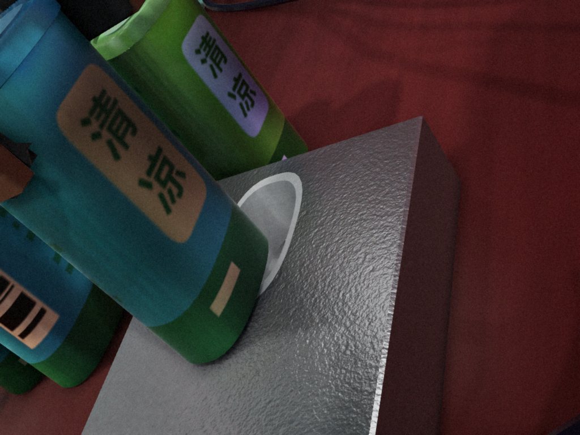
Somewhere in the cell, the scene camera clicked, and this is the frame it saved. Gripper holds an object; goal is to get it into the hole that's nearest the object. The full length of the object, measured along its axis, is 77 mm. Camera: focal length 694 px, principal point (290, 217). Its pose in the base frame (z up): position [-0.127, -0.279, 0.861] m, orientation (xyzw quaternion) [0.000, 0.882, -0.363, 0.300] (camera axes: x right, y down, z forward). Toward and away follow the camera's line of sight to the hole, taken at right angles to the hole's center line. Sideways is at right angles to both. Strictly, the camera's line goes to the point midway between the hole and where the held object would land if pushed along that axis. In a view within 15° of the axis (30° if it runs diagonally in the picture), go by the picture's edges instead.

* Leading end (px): (226, 293)
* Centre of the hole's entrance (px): (254, 236)
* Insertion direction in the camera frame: [0.53, 0.64, 0.56]
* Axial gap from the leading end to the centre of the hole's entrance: 1.7 mm
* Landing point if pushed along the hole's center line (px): (230, 297)
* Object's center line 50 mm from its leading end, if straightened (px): (84, 151)

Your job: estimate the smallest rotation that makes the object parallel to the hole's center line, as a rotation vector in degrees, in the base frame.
[0, -1, 0]

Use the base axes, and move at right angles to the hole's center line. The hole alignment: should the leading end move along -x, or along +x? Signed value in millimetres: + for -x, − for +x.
1.3

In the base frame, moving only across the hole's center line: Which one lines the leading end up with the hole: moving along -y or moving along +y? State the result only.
-y

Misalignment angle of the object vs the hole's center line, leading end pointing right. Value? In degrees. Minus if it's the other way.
0.8

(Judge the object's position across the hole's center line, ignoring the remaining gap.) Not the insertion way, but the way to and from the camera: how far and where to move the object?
12.5 mm farther from the camera

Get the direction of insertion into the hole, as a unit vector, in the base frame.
[0.00, 0.00, -1.00]

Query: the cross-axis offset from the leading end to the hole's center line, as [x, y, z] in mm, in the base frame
[-1.3, -19.4, 0.0]

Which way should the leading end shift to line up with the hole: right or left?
Right

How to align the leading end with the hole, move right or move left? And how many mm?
Right, 14.9 mm

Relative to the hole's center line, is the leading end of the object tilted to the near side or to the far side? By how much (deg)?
Near side, 1.0°
